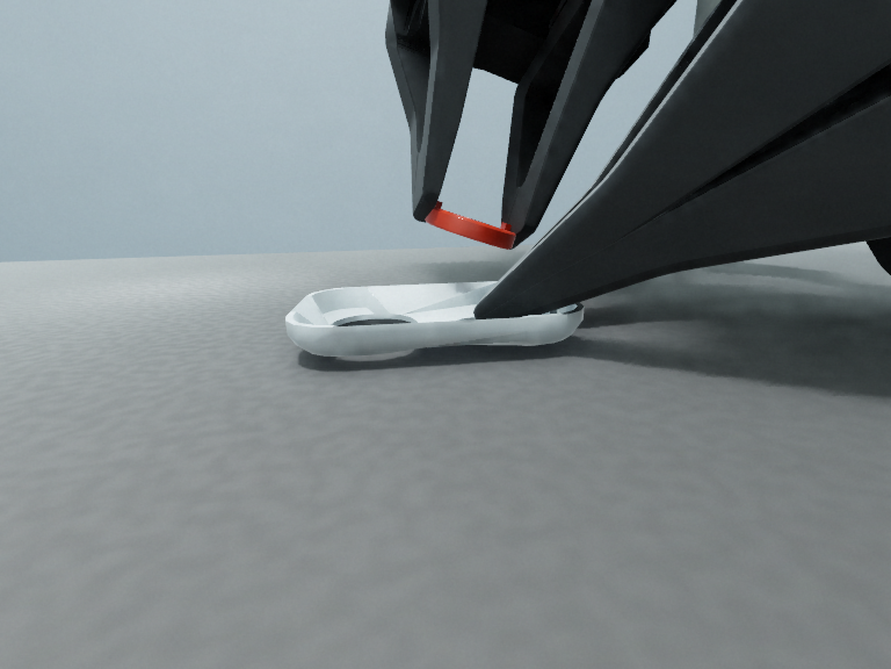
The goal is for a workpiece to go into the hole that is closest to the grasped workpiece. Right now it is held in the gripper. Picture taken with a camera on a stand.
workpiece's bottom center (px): x=466, y=234
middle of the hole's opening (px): x=433, y=301
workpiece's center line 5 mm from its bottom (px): x=472, y=215
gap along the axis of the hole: 11.3 mm
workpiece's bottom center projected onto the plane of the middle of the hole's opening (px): x=466, y=280
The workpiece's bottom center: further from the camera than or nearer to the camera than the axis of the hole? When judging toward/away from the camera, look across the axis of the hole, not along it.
further
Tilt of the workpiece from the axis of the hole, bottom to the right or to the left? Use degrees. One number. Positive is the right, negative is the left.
-19
